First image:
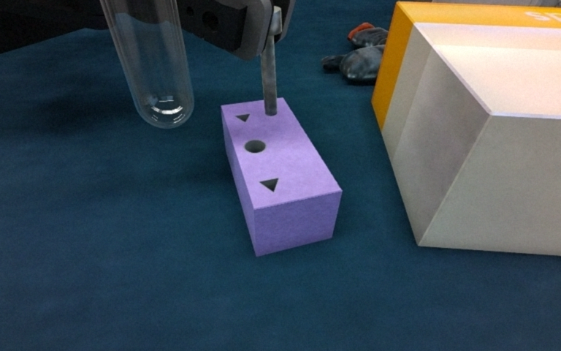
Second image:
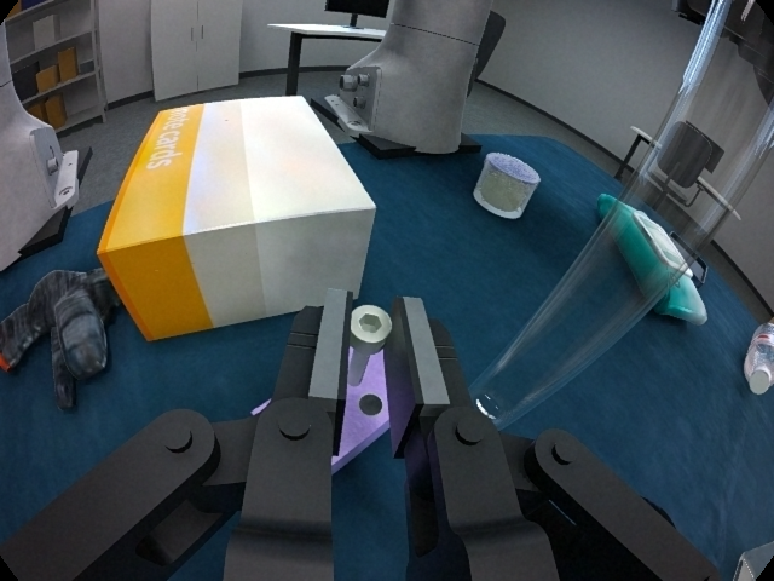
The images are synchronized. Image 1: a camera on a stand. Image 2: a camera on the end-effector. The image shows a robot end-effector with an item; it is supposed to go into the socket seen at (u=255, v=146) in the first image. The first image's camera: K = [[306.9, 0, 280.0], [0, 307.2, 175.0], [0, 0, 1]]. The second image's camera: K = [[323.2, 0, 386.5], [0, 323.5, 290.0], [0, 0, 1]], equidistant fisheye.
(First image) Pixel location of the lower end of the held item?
(271, 113)
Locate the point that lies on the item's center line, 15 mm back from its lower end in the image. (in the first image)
(269, 81)
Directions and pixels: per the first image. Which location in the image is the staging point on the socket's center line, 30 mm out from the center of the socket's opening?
(252, 85)
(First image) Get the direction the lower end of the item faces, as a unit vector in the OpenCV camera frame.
[0.04, 0.76, 0.65]
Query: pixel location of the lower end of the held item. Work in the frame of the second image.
(354, 380)
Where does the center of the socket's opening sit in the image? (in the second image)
(370, 404)
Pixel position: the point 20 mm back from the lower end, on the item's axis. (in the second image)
(360, 357)
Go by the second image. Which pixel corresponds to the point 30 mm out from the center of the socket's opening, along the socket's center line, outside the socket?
(384, 372)
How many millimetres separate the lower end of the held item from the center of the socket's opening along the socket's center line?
14.0 mm
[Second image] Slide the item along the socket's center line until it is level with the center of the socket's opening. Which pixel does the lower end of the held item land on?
(350, 394)
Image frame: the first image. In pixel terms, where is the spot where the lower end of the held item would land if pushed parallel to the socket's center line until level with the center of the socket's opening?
(271, 139)
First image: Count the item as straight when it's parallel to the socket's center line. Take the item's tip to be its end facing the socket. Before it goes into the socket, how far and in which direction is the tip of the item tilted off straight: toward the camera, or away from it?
2.1° toward the camera
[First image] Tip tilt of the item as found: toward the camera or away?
As found, the tip is tilted 2.1° toward the camera.
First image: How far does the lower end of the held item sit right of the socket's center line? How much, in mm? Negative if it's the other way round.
7.6
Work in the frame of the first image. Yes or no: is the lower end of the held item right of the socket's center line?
yes
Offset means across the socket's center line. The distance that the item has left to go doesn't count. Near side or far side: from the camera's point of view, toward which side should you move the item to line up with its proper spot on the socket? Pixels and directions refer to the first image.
Near side
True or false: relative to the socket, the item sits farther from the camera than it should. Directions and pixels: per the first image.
True
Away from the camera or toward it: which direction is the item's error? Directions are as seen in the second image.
Away from the camera.
